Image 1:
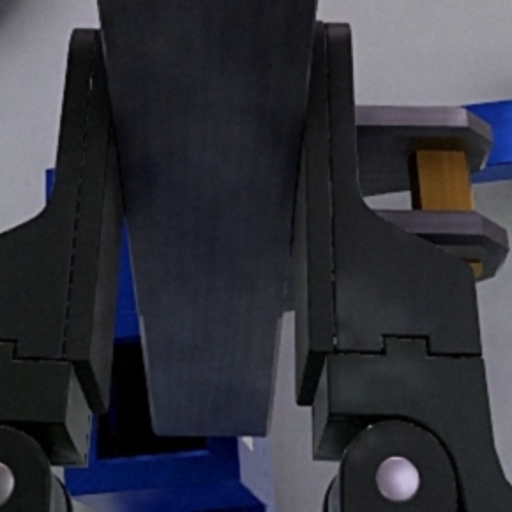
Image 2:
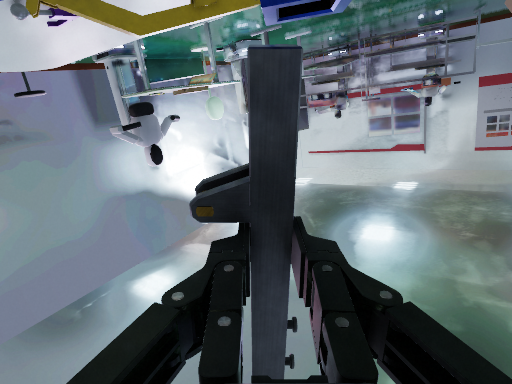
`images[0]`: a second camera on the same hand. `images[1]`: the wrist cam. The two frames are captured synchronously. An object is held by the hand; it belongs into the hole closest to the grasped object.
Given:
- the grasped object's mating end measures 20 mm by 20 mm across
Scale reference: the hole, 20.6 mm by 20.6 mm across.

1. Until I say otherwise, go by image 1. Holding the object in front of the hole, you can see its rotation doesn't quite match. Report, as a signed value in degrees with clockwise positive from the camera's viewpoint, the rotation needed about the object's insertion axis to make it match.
-4 degrees
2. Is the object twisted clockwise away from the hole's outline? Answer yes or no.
Yes
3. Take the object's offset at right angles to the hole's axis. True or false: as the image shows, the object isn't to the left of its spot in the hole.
True
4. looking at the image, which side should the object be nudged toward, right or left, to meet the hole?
left
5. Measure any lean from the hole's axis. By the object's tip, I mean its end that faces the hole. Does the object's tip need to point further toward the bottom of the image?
No
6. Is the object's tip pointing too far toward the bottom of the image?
Yes
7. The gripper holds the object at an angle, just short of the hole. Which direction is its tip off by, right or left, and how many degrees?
Left, 8 degrees
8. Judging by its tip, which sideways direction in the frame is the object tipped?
Left
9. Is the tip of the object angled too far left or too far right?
Too far left
